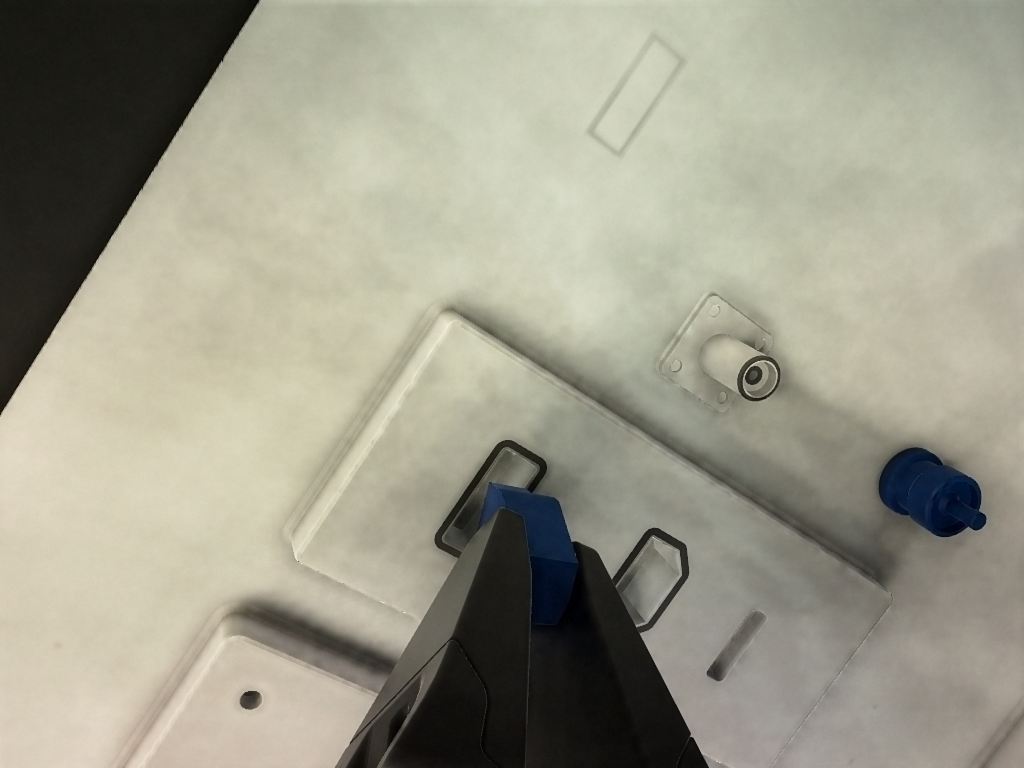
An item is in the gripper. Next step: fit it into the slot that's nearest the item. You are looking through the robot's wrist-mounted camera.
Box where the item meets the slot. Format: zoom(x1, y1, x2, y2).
zoom(310, 330, 600, 620)
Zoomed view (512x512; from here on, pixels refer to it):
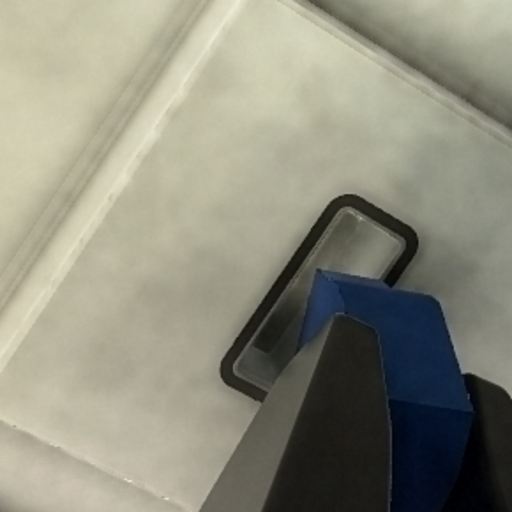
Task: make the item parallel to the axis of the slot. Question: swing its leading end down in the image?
No
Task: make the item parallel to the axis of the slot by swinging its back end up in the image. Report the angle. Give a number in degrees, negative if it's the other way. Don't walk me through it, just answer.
-9
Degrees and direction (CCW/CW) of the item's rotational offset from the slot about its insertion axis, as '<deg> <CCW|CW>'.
19 CCW
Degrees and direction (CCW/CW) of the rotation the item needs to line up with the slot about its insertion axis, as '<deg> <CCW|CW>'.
19 CW
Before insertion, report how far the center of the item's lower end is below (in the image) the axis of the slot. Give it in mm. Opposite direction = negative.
1.5
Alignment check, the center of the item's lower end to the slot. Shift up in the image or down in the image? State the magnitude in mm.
1.5 mm up
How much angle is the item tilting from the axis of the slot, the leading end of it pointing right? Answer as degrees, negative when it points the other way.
1
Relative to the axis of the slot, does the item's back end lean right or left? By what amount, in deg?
1° left
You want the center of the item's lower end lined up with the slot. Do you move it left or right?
Right
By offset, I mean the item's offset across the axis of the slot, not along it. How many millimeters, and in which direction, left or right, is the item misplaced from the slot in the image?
2.1 mm, left
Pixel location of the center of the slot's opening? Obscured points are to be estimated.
(319,306)
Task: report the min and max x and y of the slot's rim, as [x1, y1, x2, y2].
[235, 209, 403, 400]
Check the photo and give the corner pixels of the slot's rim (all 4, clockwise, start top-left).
(345,209), (403,243), (295,400), (235,369)
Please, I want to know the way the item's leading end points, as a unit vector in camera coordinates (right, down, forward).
[-0.27, -0.15, 0.95]
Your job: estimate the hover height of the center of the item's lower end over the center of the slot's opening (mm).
9.9
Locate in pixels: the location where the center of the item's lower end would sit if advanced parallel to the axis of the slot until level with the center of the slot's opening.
(299,322)
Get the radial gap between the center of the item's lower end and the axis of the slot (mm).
2.5
